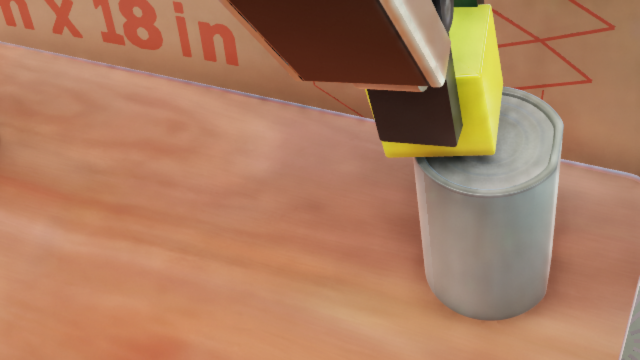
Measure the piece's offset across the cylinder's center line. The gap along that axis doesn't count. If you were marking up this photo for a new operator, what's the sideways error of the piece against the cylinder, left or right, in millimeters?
Left, 11.7 mm

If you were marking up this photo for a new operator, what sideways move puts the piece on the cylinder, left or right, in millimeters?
Right, 11.7 mm

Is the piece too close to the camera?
No.

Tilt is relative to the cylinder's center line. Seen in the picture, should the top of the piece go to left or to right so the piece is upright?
right
